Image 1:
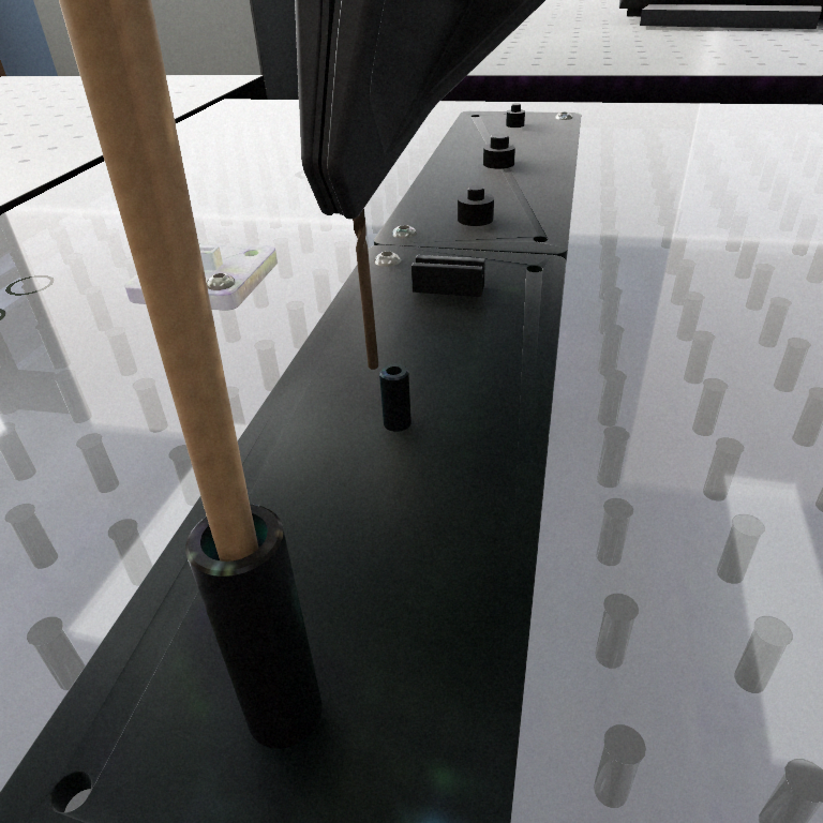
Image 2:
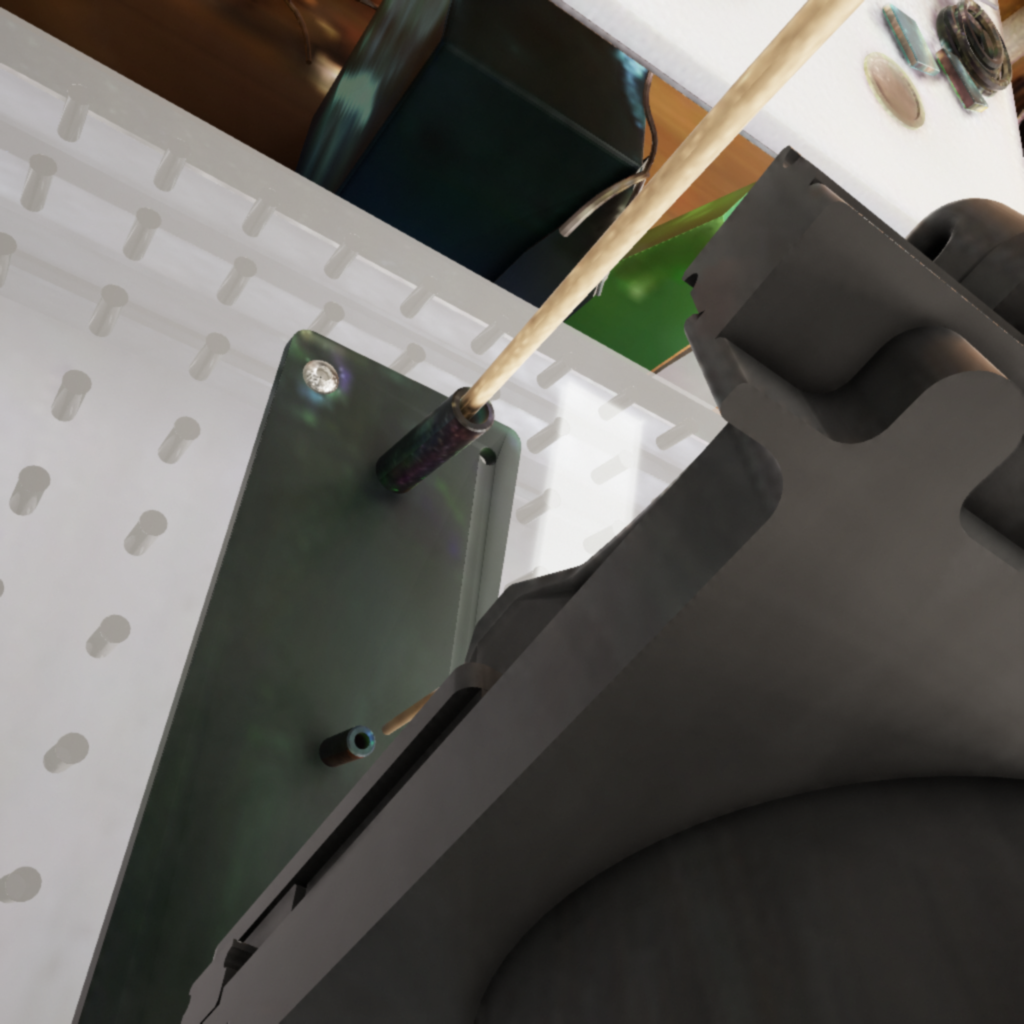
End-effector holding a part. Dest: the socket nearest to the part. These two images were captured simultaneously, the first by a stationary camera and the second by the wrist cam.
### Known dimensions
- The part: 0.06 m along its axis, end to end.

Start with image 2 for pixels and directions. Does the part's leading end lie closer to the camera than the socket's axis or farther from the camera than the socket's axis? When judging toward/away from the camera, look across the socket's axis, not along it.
Farther
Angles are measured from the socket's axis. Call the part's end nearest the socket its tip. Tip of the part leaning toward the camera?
Yes
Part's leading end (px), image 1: [373, 366]
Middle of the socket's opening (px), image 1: [393, 370]
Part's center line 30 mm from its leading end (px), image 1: [361, 241]
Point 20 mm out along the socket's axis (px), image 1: [388, 287]
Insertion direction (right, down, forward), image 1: [0.04, 0.80, 0.60]
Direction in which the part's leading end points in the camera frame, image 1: [0.04, 0.72, 0.69]
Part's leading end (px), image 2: [386, 729]
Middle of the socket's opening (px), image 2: [362, 740]
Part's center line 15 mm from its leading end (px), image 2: [420, 707]
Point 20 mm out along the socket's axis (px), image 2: [407, 723]
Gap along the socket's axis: 3 mm
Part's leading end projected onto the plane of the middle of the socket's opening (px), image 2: [380, 732]
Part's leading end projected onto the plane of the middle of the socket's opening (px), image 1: [374, 376]
